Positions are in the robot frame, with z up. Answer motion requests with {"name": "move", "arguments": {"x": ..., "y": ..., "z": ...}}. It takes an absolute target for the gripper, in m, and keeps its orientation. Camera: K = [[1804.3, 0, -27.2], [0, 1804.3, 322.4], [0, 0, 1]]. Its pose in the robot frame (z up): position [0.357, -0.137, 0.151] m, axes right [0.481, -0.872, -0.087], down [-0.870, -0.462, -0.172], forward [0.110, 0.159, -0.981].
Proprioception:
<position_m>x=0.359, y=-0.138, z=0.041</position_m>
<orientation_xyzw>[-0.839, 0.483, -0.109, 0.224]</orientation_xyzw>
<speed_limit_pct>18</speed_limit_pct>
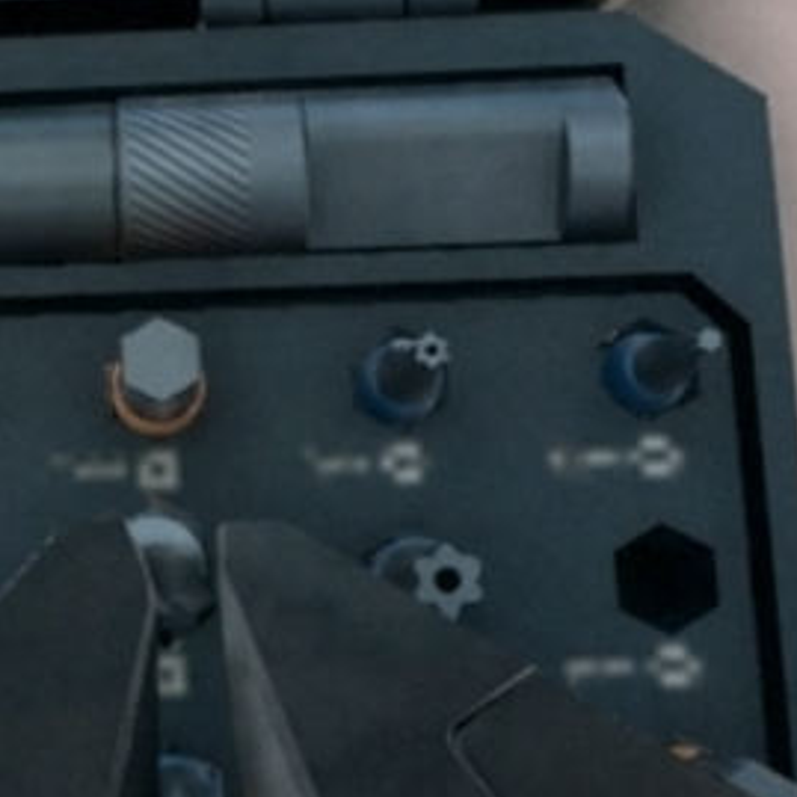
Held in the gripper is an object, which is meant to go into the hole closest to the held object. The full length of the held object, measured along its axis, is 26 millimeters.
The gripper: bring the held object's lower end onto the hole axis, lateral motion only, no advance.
{"name": "move", "arguments": {"x": 0.357, "y": -0.141, "z": 0.041}}
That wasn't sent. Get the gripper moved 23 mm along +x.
{"name": "move", "arguments": {"x": 0.382, "y": -0.138, "z": 0.041}}
